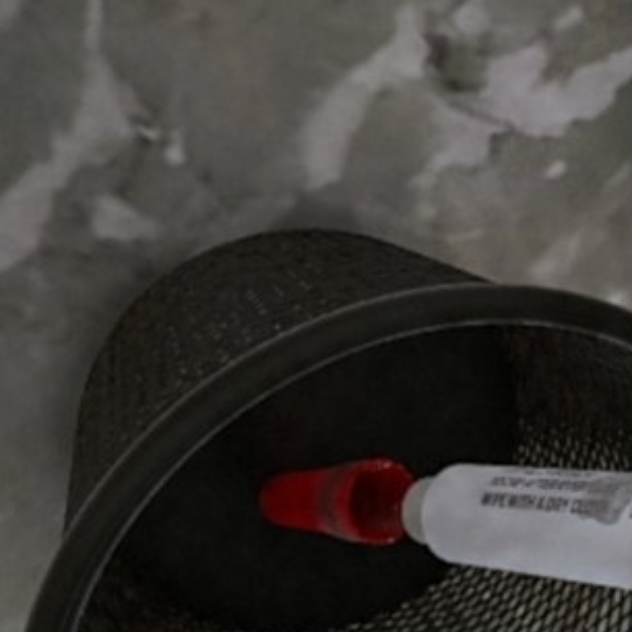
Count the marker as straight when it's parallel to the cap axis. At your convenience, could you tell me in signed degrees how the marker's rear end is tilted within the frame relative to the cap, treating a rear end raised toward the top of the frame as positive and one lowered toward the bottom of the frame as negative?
-2°
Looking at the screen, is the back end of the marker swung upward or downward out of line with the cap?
downward
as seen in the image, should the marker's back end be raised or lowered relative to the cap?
it should be raised.
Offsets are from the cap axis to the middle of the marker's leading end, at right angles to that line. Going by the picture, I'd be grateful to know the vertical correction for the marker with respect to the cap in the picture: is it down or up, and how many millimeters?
Up, 0.8 mm
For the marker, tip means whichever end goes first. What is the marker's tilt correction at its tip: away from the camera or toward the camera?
The tip needs 2° away from the camera.
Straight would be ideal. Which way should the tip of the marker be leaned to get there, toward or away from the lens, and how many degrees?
Away from the lens, 2°
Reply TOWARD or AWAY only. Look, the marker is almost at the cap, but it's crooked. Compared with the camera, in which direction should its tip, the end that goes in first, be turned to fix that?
AWAY
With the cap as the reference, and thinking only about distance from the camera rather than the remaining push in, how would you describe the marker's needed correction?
Further from the camera
